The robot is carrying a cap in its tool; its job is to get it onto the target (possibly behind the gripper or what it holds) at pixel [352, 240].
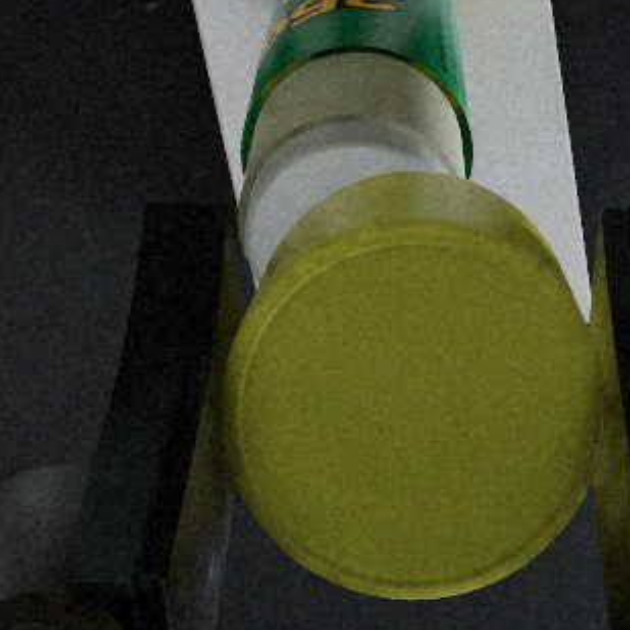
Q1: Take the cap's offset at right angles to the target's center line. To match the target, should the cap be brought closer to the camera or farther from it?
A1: Farther
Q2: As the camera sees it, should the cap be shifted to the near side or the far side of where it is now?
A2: the far side
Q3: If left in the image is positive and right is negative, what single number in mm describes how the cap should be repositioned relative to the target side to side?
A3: +6.5 mm
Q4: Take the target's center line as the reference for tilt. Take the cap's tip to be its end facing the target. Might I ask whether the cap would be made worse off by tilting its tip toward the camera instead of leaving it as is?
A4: No
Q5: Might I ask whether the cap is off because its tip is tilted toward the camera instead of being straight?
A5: No
